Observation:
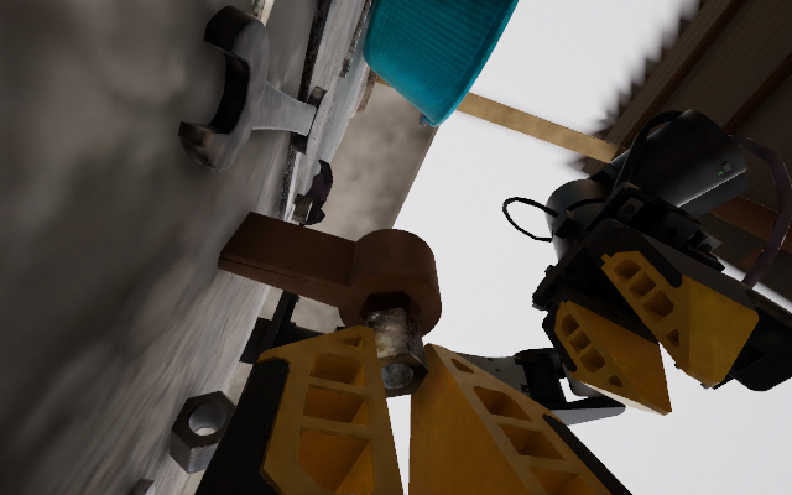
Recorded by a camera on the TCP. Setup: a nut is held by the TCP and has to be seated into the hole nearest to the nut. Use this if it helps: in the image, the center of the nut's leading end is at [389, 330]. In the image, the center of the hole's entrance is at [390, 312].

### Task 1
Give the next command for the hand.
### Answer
Tilt the nut's back end 5° left and 7° farther from the camera, pivoting on its leading end. Shift the nut 5.7 mm closer to the camera. Then push it straight in.
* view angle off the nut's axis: 43°
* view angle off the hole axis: 47°
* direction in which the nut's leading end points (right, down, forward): [-0.09, -0.48, 0.87]
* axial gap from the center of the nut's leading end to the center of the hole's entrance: 2.5 mm
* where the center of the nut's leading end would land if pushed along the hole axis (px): [389, 324]
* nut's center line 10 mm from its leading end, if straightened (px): [389, 355]
